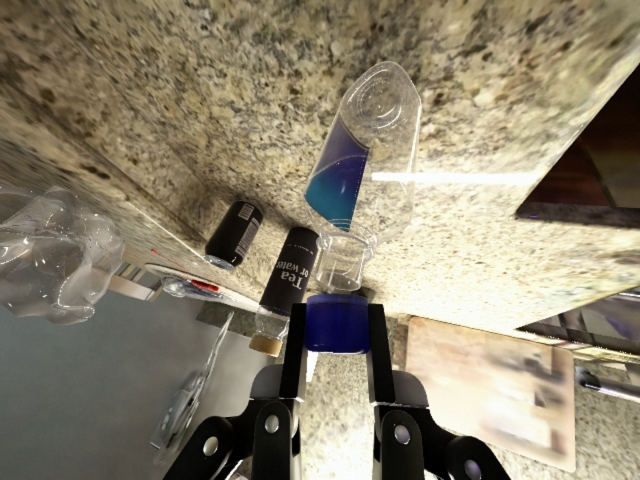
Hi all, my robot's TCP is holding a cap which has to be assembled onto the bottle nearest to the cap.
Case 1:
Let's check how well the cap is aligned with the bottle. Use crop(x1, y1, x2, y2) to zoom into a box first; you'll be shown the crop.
crop(280, 240, 410, 370)
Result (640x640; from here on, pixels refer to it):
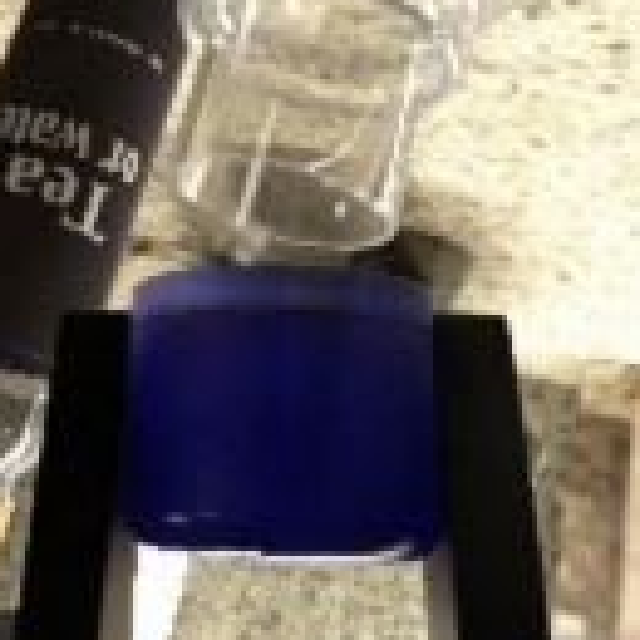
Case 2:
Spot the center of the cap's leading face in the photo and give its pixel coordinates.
(282, 296)
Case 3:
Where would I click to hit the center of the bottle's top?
(278, 203)
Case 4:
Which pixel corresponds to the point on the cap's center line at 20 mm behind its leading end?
(281, 515)
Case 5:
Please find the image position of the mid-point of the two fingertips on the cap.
(283, 347)
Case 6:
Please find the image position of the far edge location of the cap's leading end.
(272, 321)
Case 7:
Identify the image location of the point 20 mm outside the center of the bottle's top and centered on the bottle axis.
(230, 393)
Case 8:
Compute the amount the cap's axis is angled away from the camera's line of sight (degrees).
79°
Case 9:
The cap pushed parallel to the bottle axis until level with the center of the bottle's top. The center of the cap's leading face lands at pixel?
(302, 209)
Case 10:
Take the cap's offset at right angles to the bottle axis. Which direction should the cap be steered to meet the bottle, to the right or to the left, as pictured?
It should be steered to the left.
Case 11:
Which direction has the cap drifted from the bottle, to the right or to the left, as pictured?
It has drifted to the right.
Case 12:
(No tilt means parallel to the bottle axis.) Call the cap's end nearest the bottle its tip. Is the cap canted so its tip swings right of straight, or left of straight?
Left
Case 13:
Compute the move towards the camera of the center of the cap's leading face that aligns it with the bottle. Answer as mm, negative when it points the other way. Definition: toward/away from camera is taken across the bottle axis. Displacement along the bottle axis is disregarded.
0.0
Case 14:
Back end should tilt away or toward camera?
toward
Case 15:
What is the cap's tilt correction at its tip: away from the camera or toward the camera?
The tip needs 3° away from the camera.
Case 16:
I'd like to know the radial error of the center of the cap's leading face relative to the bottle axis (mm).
2.6 mm
